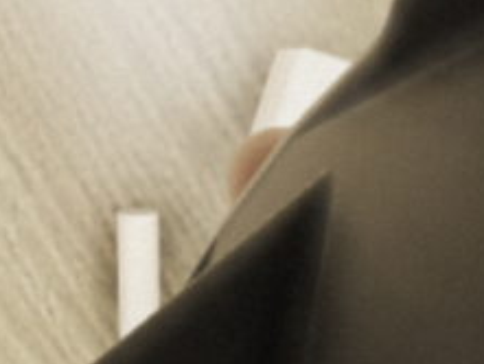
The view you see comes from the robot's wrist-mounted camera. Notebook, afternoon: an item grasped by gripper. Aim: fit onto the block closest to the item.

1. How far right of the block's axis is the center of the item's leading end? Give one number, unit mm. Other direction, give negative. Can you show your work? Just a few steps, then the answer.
Leading end at (279, 179), block at (351, 141)
Gap along the axis ≈ 24.3 mm
Pushed straight on, it lands at (258, 162)
Its miss has a component of 92.4 px left
Scale that way ≈ 5.17 px/mm
Offset = 92.4 / 5.17 = 17.9 mm
Final answer: -17.9

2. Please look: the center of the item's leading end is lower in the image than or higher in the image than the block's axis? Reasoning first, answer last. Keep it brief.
Leading end at (279, 179), block at (351, 141)
Gap along the axis ≈ 24.3 mm
Pushed straight on, it lands at (258, 162)
Its miss has a component of 19.1 px down in the image
Scale that way ≈ 5.25 px/mm
Offset = 19.1 / 5.25 = 3.6 mm
Final answer: Lower
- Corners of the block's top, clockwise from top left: (301, 44), (444, 94), (398, 235), (253, 191)
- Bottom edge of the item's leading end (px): (279, 232)
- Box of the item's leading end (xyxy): [225, 125, 332, 232]
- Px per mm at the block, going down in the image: 5.2
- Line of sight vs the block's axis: 15°
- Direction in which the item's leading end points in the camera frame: [-0.14, -0.14, 0.98]
